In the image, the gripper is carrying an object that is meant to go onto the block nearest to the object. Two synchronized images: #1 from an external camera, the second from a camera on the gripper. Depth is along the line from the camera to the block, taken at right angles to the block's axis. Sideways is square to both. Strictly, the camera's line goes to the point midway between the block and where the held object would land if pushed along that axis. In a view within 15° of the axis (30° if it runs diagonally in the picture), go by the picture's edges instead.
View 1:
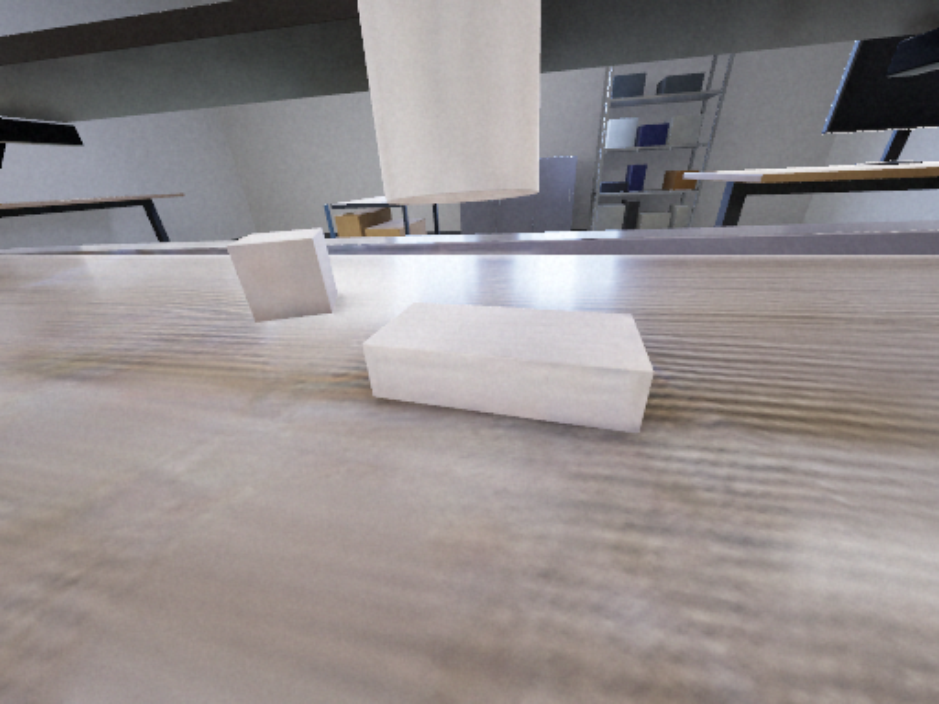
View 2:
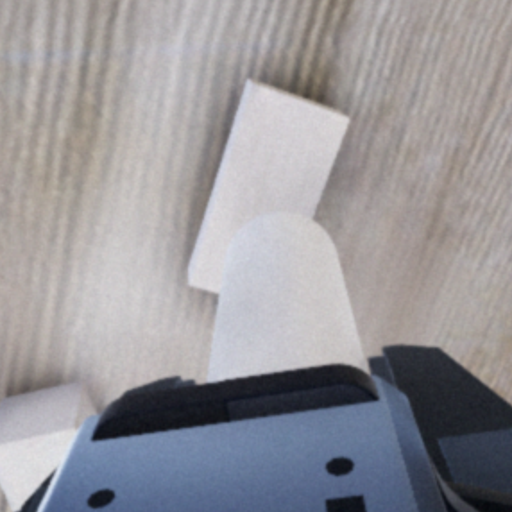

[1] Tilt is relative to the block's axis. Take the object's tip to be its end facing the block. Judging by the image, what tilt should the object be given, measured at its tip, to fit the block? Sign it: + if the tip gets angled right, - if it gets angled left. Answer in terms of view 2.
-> -6°

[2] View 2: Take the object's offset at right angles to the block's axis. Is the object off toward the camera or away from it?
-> away

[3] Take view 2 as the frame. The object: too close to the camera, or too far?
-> Too far
